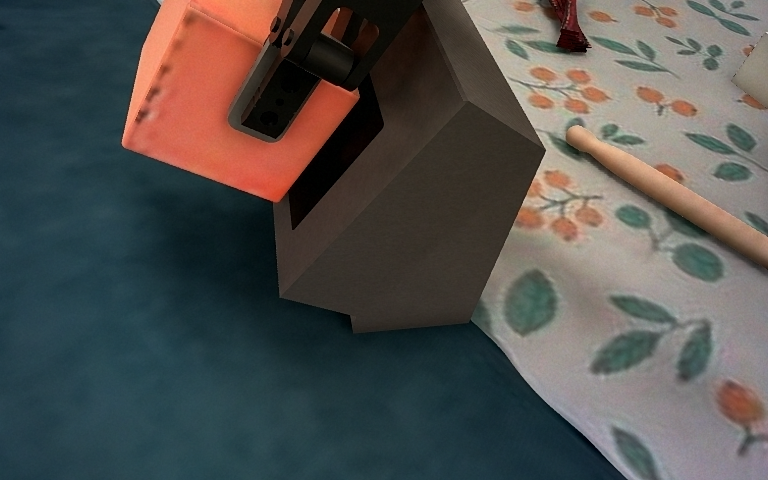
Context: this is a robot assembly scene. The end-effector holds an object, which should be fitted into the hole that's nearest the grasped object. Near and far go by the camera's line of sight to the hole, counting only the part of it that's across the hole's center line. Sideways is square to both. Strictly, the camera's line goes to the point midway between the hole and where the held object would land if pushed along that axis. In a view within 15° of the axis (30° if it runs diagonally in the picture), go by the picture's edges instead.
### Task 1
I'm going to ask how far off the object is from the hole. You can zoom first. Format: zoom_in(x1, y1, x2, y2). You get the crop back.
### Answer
zoom_in(30, 0, 420, 390)
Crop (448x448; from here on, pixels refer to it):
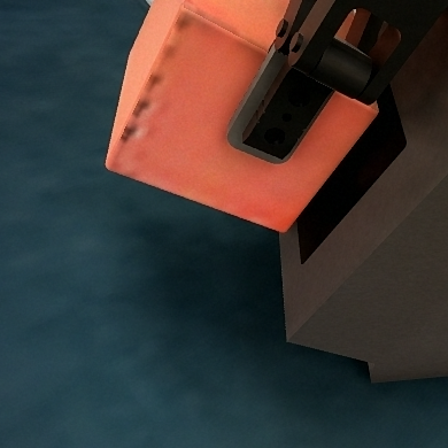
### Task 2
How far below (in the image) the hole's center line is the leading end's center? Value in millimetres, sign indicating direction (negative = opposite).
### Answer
-6.1
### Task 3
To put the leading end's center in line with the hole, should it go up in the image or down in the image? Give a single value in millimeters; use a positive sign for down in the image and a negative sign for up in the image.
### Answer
6.1
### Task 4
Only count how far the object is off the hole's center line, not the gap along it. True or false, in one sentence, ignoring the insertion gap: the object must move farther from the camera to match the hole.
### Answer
False, it must not move farther from the camera.
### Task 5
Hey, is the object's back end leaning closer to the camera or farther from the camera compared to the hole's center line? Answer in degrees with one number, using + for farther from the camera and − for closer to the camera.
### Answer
1
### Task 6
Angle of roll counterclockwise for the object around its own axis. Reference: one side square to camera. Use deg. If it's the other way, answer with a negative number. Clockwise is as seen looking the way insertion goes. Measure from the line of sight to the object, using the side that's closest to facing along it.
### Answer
-29
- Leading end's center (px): (321, 120)
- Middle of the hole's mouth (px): (338, 145)
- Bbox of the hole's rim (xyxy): [289, 30, 407, 266]
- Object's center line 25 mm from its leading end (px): (265, 92)
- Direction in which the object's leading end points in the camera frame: [0.78, 0.29, 0.55]
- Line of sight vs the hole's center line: 66°
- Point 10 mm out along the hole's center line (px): (316, 135)
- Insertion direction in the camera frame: [0.77, 0.28, 0.57]
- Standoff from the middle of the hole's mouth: 6.2 mm
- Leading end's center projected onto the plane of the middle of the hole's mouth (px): (334, 126)
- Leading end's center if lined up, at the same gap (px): (325, 139)
